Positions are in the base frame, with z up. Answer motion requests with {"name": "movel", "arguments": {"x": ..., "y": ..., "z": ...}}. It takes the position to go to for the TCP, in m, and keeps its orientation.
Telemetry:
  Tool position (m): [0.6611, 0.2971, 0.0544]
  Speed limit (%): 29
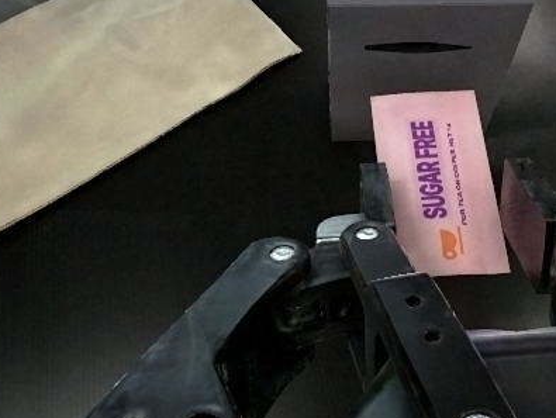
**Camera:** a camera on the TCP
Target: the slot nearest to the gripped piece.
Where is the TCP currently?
[0.6611, 0.2971, 0.0544]
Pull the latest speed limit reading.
29%
